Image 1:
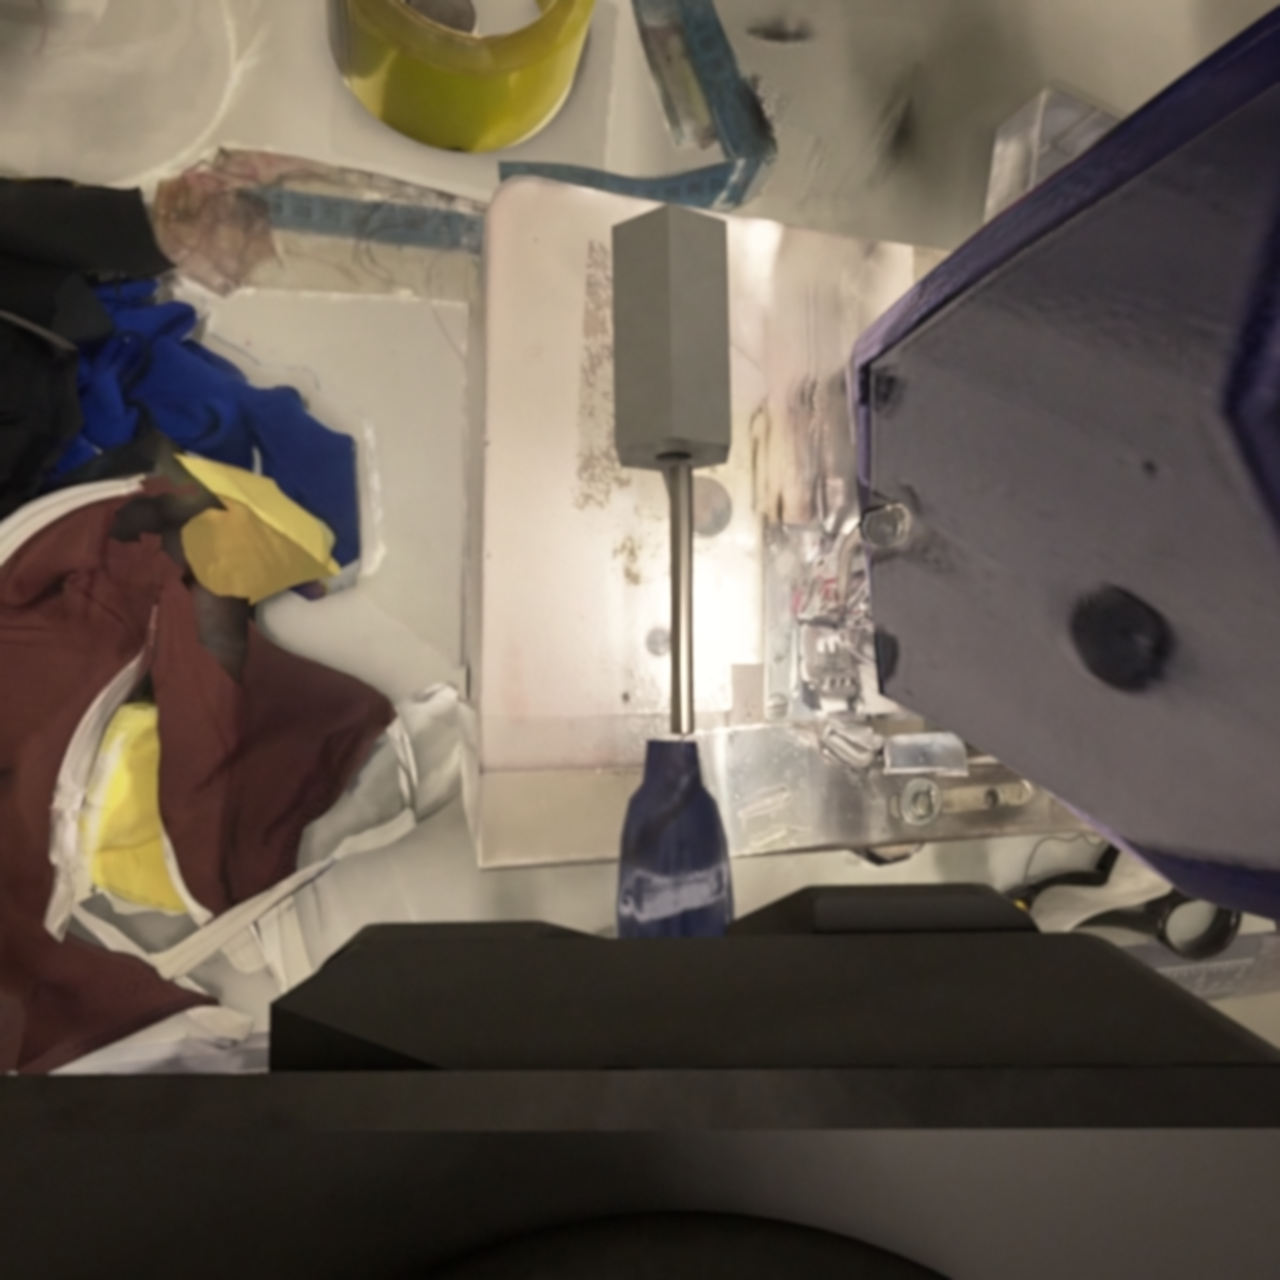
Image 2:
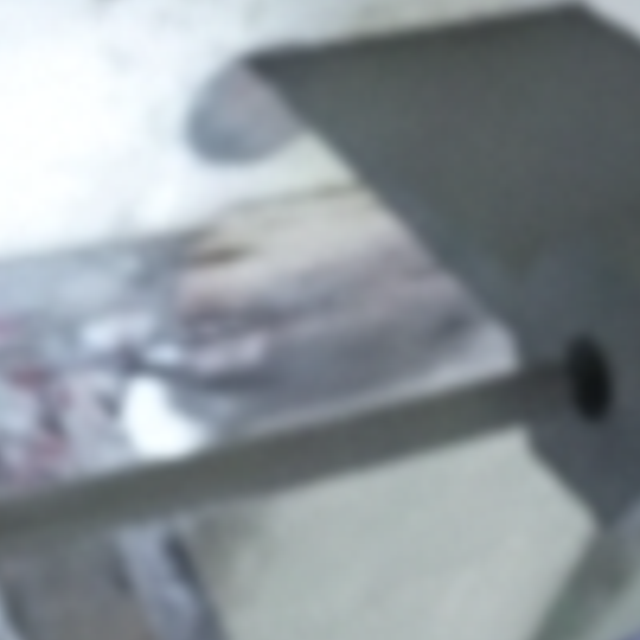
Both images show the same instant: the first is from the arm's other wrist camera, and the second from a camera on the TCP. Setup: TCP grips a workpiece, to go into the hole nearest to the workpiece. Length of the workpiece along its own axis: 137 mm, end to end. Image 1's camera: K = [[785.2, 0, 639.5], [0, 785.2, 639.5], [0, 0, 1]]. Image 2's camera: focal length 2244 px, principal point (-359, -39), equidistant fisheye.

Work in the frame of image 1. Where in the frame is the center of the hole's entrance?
(673, 456)
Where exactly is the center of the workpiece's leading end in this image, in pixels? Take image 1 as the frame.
(681, 466)
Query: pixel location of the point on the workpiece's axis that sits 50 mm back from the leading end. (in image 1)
(685, 723)
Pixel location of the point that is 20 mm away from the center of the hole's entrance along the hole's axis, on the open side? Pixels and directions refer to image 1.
(675, 559)
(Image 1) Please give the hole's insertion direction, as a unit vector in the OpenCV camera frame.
[-0.02, -1.00, 0.05]
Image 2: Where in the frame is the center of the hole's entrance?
(587, 379)
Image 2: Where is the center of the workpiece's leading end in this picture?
(557, 387)
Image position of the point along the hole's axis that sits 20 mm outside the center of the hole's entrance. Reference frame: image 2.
(367, 432)
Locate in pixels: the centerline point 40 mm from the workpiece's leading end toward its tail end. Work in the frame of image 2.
(103, 508)
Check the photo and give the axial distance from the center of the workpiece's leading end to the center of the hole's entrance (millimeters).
1.4 mm
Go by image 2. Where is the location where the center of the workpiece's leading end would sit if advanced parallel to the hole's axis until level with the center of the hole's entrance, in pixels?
(572, 383)
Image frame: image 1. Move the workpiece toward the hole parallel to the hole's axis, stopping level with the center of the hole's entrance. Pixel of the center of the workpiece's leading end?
(681, 459)
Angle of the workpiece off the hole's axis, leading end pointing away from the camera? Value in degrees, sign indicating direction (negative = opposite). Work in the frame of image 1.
3
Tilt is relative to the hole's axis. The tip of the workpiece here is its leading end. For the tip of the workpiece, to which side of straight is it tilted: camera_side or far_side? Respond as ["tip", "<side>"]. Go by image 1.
["tip", "far_side"]
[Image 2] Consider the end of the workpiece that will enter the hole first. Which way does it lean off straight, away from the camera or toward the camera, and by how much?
Away from the camera, 2°
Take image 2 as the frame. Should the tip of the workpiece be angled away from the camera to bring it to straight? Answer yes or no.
no
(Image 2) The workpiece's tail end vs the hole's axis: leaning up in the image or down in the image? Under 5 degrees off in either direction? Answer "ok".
ok
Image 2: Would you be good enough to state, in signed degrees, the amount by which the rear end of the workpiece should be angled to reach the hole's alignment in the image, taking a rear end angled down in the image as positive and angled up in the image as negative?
-2°
